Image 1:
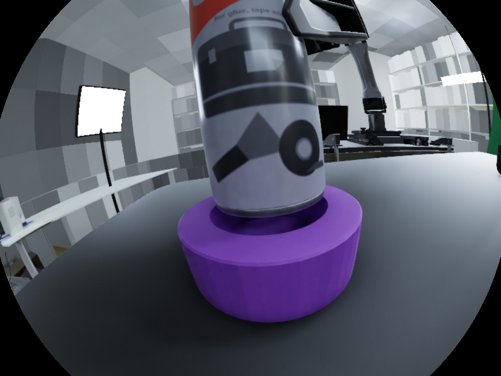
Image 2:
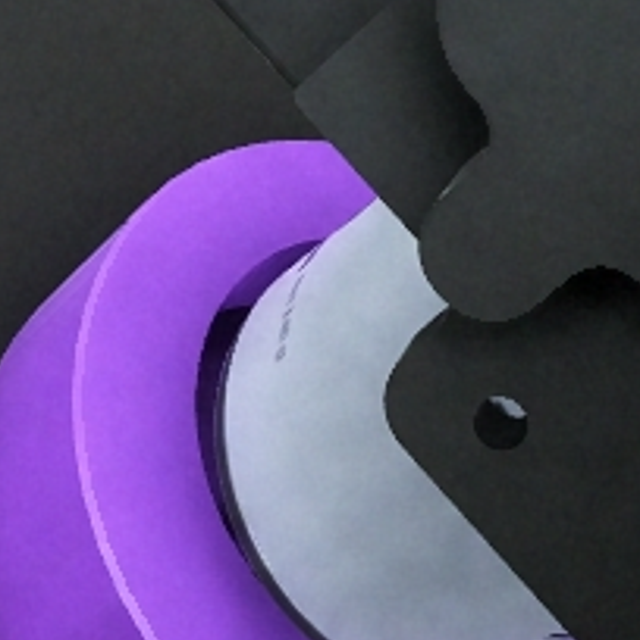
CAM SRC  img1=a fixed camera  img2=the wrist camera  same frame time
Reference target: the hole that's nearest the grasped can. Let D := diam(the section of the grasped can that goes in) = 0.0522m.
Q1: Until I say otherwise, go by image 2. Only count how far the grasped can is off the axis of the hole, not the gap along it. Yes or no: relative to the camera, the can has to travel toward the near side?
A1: No
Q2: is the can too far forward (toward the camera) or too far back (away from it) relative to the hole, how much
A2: too far forward, 3.8 mm
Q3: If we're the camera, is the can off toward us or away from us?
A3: toward us
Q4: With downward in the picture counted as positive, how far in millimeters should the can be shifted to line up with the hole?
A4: -2.9 mm
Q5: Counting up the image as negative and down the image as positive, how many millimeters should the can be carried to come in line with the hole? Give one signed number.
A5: -2.9 mm
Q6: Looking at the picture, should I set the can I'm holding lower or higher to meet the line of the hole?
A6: higher
